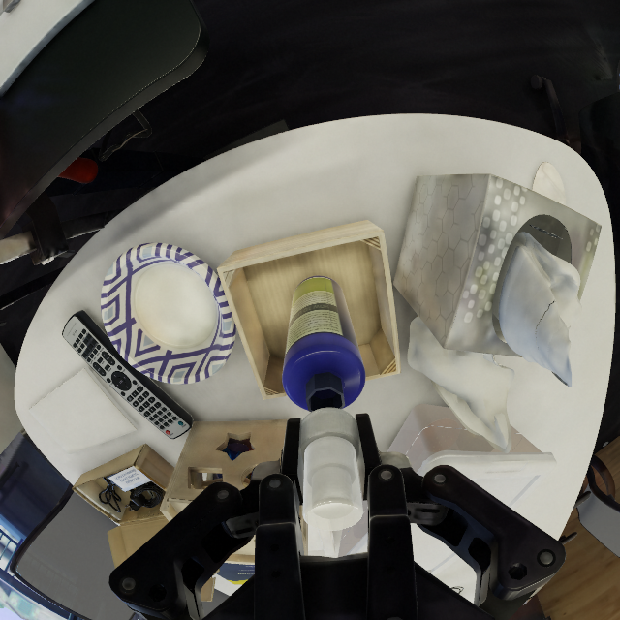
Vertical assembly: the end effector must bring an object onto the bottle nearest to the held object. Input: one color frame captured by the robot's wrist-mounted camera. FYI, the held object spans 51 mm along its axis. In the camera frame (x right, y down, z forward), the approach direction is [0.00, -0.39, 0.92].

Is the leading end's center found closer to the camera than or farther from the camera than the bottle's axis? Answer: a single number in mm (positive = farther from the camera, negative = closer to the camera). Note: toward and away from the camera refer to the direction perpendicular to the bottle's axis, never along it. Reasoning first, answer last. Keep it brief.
Leading end at (328, 429), bottle at (325, 402)
Gap along the axis ≈ 24.3 mm
Pushed straight on, it lands at (326, 398)
Its miss has a component of 4.2 px closer to the camera
Scale that way ≈ 1.39 px/mm
Offset = 4.2 / 1.39 = 3.0 mm
Final answer: -3.0
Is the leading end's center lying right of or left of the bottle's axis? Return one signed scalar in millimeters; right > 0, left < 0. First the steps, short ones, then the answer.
Leading end at (328, 429), bottle at (325, 402)
Gap along the axis ≈ 24.3 mm
Pushed straight on, it lands at (326, 398)
Its miss has a component of 0.8 px right
Scale that way ≈ 1.83 px/mm
Offset = 0.8 / 1.83 = 0.4 mm
Final answer: 0.4
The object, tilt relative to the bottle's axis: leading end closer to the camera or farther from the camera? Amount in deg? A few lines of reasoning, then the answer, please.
If it were straight, the object would be seen about 45° from end-on
It's seen about 41° from end-on
Its back end leans 45 - 41 = 4° closer to the camera, so its leading end points farther from the camera
Final answer: Farther, 4 degrees
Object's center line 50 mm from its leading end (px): (333, 515)
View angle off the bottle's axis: 40 degrees
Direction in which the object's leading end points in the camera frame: [0.01, -0.32, 0.95]
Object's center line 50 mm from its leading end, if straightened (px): (334, 519)
